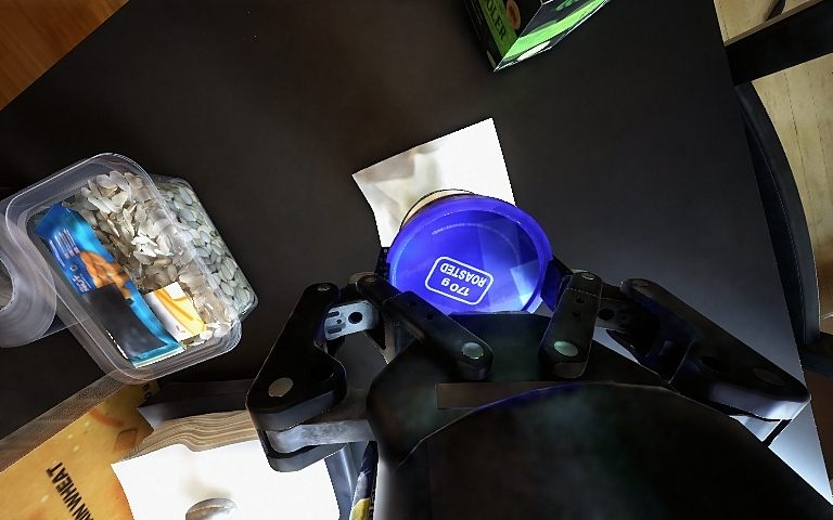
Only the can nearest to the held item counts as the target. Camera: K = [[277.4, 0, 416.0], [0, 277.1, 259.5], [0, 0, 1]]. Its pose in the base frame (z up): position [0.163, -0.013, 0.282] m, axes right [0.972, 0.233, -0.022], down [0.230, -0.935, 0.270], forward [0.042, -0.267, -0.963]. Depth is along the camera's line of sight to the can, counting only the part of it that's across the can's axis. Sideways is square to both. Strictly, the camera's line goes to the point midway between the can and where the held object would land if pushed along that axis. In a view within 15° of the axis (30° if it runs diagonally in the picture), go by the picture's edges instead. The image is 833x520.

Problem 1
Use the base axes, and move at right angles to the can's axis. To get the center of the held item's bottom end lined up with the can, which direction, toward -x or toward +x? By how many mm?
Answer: -x, 0.4 mm
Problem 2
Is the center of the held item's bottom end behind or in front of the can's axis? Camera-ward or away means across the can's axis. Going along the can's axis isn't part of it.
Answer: Behind
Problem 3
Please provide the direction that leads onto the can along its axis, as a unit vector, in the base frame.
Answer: [0.00, 0.00, -1.00]
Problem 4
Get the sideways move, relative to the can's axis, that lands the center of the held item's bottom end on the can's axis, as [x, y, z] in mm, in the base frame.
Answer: [-0.4, 1.2, 0.0]
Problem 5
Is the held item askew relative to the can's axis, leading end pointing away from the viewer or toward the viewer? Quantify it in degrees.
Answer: Toward, 11°
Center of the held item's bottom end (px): (465, 274)
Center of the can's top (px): (461, 263)
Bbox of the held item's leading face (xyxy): [384, 194, 546, 335]
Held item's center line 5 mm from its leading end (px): (467, 279)
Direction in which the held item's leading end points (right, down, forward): [-0.02, -0.45, 0.89]
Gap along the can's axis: 17.2 mm
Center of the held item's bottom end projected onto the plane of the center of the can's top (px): (461, 265)
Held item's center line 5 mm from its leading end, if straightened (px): (466, 277)
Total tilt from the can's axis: 12°
